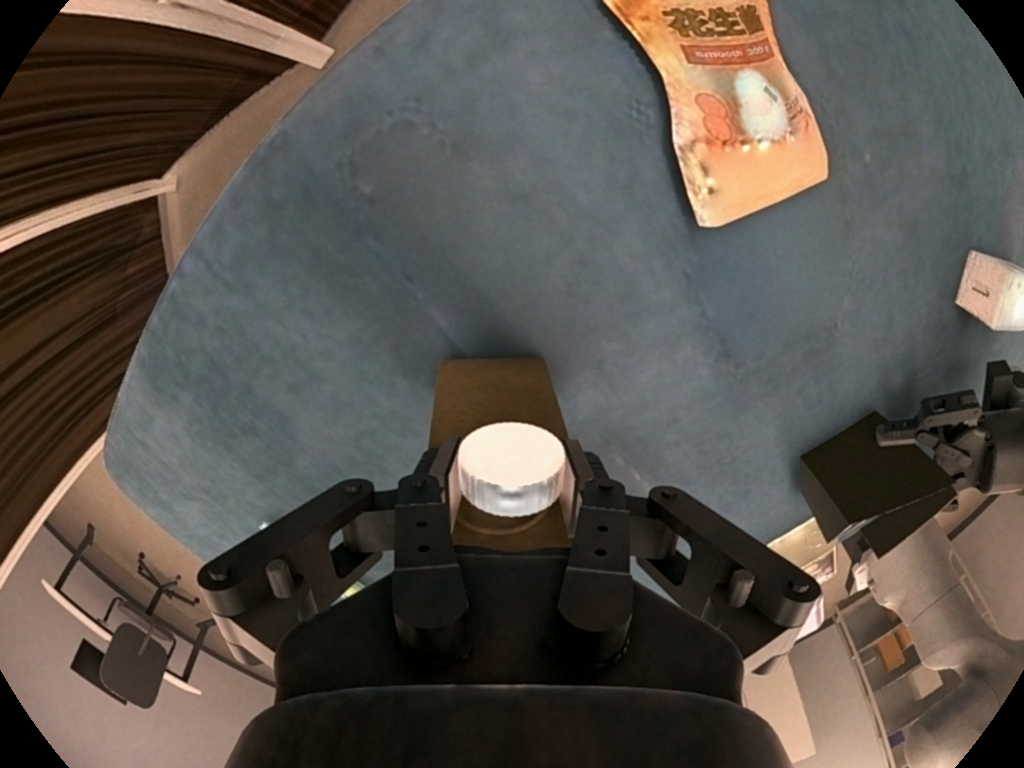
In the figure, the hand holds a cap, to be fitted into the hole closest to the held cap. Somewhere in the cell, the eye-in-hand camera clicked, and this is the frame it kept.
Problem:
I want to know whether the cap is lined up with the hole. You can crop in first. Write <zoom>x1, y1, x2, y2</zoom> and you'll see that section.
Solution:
<zoom>380, 360, 640, 620</zoom>
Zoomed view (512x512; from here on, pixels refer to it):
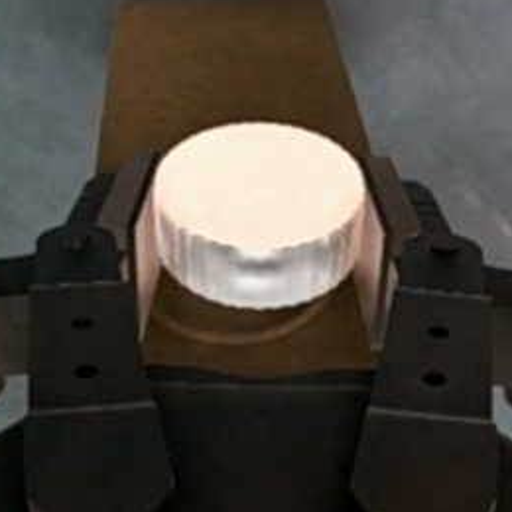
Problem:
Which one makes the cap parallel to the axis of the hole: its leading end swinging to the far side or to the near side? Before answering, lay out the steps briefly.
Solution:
If it were straight, the cap would be seen about 44° from end-on
It's seen about 49° from end-on
Its back end leans 49 - 44 = 5° to the far side, so its leading end points to the near side
=> Far side
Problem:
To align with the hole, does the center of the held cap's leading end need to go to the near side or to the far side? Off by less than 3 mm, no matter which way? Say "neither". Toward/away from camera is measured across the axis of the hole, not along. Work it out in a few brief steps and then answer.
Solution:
Leading end at [258, 236], hole at [232, 258]
Gap along the axis ≈ 11.9 mm
Pushed straight in, it lands at [257, 276]
Its miss has a component of 17.9 px to the near side
Scale that way ≈ 3.61 px/mm
Offset = 17.9 / 3.61 = 5.0 mm
=> Far side
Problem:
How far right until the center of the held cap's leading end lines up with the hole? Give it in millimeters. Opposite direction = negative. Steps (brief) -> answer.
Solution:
Leading end at [258, 236], hole at [232, 258]
Gap along the axis ≈ 11.9 mm
Pushed straight in, it lands at [257, 276]
Its miss has a component of 24.7 px right
Scale that way ≈ 4.9 px/mm
Offset = 24.7 / 4.9 = 5.0 mm
=> -5.0
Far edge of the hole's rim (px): [234, 193]
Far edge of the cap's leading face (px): [257, 176]
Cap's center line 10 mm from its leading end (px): [259, 195]
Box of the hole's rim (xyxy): [137, 193, 329, 335]
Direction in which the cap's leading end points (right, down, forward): [-0.02, 0.89, 0.46]
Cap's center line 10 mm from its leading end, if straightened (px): [259, 198]
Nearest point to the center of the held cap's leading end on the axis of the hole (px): [232, 218]
